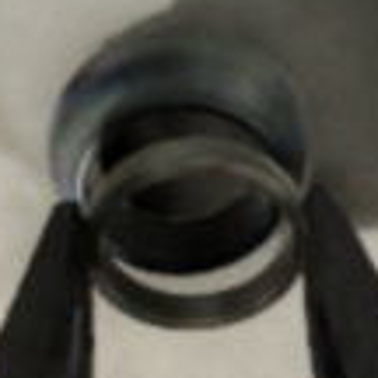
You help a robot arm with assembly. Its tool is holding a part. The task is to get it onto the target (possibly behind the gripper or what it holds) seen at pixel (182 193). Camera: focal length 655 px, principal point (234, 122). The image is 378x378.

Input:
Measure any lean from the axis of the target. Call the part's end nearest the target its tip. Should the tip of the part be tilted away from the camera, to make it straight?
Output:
Yes
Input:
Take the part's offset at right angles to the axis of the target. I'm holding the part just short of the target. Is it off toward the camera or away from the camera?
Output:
It's off away from the camera.
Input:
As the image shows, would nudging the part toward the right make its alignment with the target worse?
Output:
Yes
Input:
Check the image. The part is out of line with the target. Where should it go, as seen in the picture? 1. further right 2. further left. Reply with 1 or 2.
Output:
2
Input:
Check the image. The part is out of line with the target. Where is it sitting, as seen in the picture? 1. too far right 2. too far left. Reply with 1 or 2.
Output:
1
